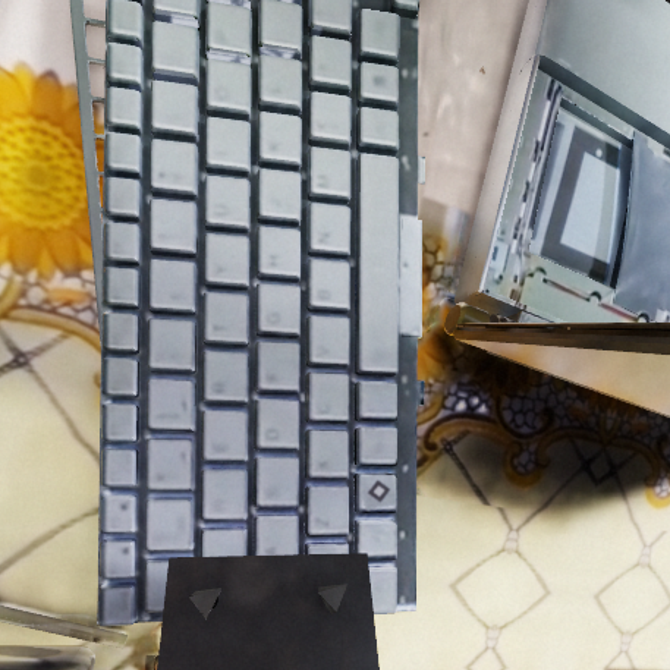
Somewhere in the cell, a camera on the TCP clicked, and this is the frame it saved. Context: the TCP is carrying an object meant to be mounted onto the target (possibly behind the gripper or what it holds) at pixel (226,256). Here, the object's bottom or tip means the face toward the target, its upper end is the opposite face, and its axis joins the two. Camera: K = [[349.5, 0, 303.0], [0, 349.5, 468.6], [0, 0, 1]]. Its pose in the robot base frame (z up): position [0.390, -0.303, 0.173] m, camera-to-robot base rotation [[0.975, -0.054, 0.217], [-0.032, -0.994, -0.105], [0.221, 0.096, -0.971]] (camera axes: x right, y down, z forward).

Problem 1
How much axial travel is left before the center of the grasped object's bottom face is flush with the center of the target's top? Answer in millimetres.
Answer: 45.6 mm
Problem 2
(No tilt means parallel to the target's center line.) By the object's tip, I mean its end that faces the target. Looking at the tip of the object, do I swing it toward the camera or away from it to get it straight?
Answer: Away
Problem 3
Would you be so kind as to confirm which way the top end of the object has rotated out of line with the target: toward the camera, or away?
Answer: Away
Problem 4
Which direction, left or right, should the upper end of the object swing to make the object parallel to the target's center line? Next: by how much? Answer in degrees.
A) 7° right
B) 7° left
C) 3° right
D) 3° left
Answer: A
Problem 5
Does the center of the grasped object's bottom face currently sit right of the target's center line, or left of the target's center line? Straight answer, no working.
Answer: right
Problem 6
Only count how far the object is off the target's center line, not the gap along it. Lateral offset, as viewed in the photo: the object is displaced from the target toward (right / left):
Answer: Right
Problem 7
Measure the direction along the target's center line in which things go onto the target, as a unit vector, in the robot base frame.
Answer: [0.00, 0.00, -1.00]
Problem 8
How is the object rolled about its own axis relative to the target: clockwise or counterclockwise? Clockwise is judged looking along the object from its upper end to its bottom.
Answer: clockwise
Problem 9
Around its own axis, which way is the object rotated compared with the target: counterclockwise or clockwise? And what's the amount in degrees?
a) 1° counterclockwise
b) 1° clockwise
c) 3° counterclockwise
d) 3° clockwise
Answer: d
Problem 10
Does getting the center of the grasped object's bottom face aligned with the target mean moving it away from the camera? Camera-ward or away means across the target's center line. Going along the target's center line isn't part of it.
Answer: yes
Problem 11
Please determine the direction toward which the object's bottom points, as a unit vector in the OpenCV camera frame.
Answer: [-0.12, 0.01, 0.99]
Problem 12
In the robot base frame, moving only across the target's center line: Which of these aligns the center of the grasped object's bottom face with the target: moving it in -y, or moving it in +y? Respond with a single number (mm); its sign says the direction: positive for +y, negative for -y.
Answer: 15.6
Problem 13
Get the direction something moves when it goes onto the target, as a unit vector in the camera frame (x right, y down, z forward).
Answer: [-0.22, -0.10, 0.97]
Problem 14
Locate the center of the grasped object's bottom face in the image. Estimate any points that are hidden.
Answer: [272, 242]
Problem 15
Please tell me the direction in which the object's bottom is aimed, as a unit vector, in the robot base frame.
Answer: [0.10, -0.11, -0.99]
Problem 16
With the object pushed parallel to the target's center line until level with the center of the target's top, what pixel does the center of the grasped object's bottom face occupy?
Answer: [259, 294]
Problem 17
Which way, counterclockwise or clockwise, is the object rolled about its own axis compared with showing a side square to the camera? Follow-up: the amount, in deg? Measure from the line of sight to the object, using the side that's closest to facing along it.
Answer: counterclockwise, 2°
